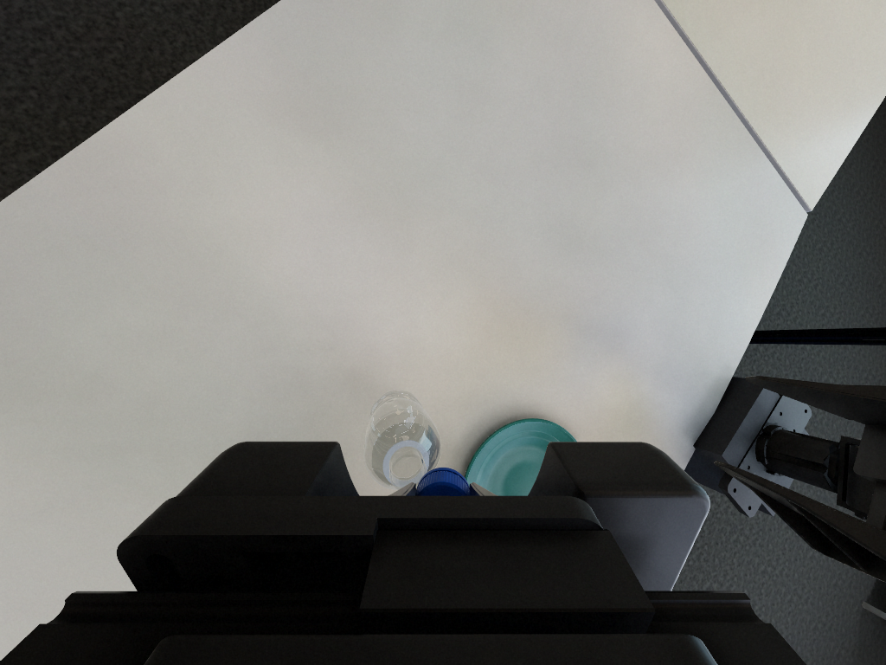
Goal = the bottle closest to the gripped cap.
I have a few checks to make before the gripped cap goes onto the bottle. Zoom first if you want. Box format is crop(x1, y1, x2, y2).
crop(370, 400, 490, 520)
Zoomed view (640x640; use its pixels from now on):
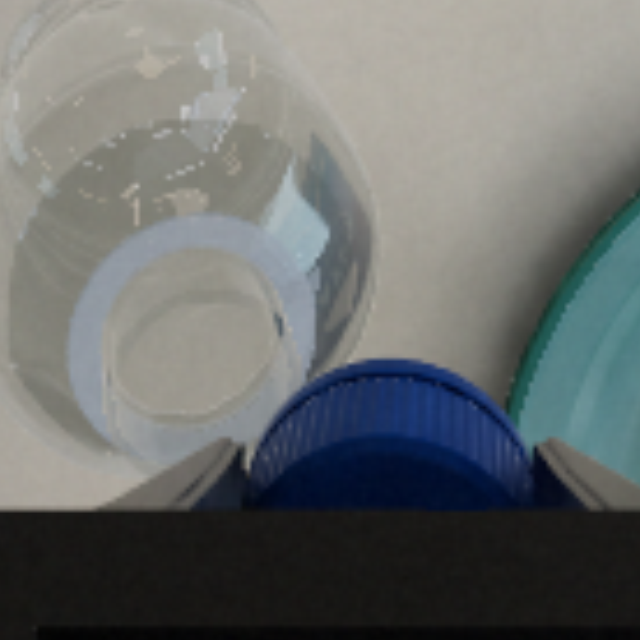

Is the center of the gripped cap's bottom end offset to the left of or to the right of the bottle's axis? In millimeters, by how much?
Right, 15.7 mm

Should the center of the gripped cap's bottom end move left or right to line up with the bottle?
Left

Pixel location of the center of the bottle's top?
[204, 387]

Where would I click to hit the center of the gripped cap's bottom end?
[391, 504]

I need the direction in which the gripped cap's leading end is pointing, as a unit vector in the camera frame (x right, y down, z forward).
[0.03, 0.01, 1.00]

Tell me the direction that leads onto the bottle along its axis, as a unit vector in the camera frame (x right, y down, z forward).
[-0.23, 0.03, 0.97]

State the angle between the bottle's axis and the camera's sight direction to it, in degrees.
27°
